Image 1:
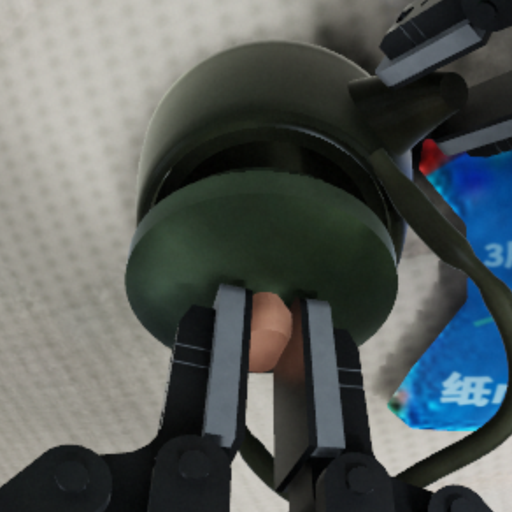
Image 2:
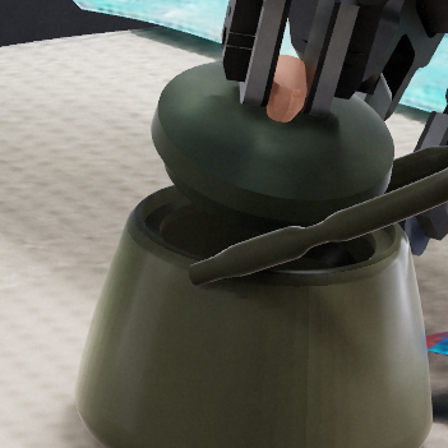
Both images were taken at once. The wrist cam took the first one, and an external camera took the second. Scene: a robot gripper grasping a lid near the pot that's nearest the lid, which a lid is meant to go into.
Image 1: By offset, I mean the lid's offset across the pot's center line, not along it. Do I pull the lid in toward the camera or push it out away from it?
Push it out away from the camera, 4 mm.

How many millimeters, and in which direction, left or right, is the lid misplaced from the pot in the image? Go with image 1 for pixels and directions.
1 mm, left

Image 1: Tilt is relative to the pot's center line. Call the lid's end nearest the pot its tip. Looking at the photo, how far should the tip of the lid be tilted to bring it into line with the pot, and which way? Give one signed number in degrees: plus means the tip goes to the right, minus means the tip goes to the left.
4°

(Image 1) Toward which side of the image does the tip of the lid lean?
Left

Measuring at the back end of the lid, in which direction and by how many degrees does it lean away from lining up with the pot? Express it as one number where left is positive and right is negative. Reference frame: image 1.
-4°

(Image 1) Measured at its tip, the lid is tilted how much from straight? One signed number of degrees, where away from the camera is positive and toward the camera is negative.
-16°

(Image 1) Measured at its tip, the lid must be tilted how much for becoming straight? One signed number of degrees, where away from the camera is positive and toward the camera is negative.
+16°
